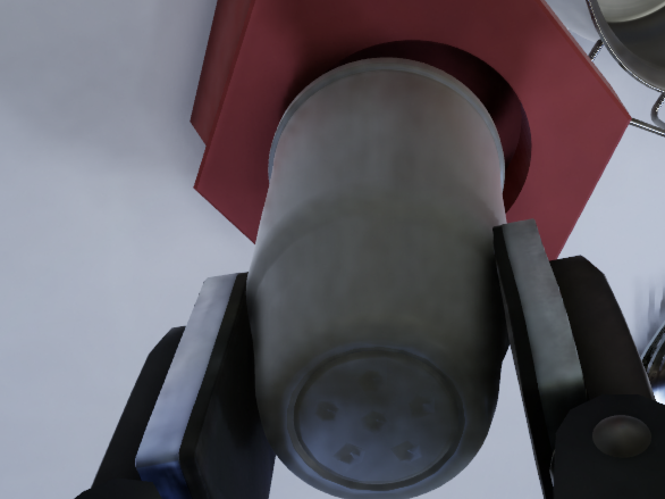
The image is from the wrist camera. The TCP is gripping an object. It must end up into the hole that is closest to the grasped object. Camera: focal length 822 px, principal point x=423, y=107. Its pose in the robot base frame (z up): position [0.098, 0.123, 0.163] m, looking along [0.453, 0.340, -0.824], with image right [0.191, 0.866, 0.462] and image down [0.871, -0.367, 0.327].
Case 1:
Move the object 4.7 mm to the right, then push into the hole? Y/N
No. Swing the object's tail end 4° further from the camera, pivoting on its leading end. Then make that move, and push it straight in.
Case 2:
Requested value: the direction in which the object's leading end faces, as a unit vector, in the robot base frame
[0.12, 0.43, -0.90]
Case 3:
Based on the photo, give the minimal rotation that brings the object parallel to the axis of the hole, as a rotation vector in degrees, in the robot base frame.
[0, 4, 2]
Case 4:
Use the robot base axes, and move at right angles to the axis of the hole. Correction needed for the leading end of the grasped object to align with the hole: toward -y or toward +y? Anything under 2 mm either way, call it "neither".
+y
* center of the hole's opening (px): x=411, y=154
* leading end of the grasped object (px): x=387, y=165
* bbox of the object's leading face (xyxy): [272, 55, 501, 265]
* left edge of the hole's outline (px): x=289, y=158
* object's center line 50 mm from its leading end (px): x=381, y=313
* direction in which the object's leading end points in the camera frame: [-0.02, -0.35, 0.94]
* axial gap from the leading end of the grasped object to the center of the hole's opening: 4.6 mm
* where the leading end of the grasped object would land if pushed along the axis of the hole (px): x=387, y=154
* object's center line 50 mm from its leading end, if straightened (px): x=387, y=334
